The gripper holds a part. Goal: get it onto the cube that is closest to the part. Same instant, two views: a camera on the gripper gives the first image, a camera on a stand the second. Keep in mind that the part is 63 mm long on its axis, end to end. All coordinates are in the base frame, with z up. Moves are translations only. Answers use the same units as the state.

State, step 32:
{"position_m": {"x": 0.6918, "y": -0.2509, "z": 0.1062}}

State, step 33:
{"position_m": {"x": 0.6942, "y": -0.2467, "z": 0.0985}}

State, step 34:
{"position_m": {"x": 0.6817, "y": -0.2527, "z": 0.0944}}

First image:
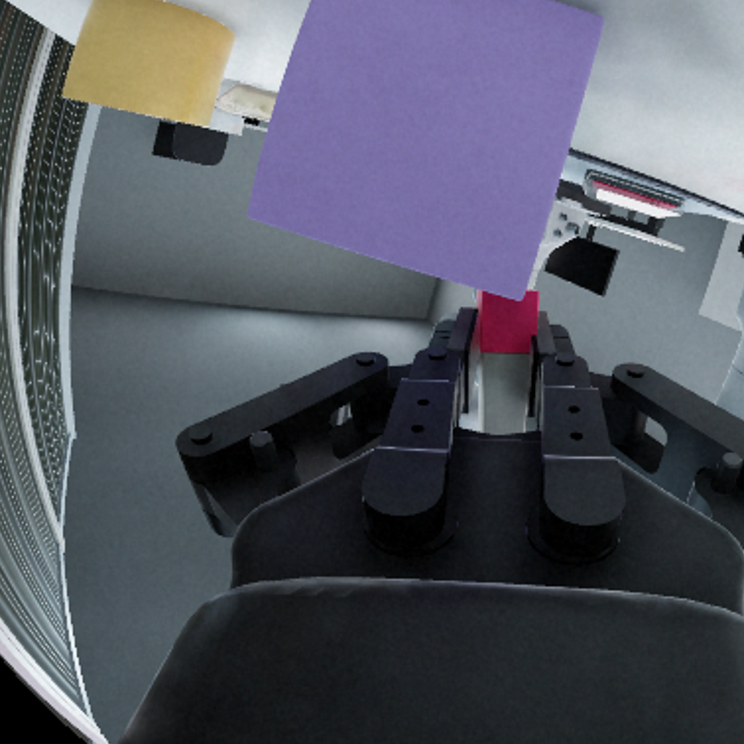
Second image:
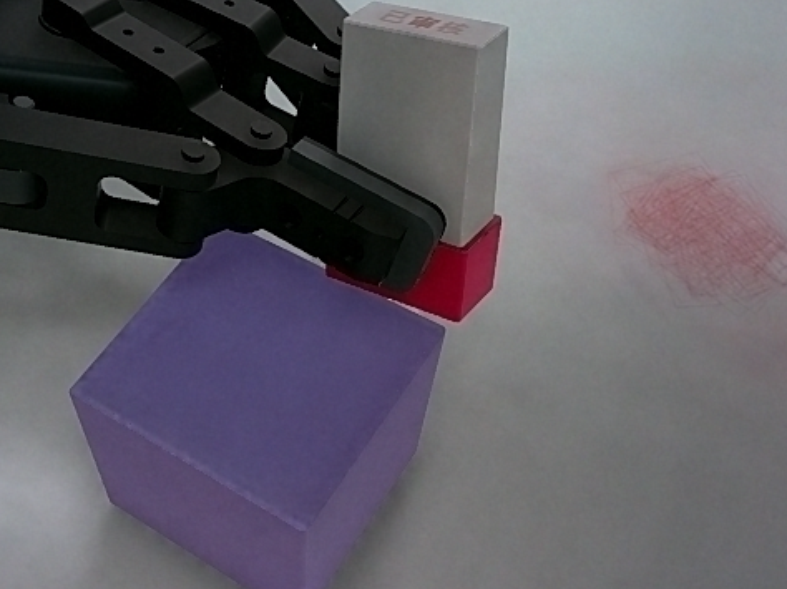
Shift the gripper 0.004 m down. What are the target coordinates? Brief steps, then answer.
Now at {"x": 0.6817, "y": -0.2527, "z": 0.0944}
Move by {"x": 0.0000, "y": 0.0000, "z": -0.0040}
x: 0.6817 + 0.0000 = 0.6817
y: -0.2527 + 0.0000 = -0.2527
z: 0.0944 - 0.0040 = 0.0904
So: {"x": 0.6817, "y": -0.2527, "z": 0.0904}

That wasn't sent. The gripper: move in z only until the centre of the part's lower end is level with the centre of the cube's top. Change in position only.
{"x": 0.0000, "y": 0.0000, "z": -0.0093}
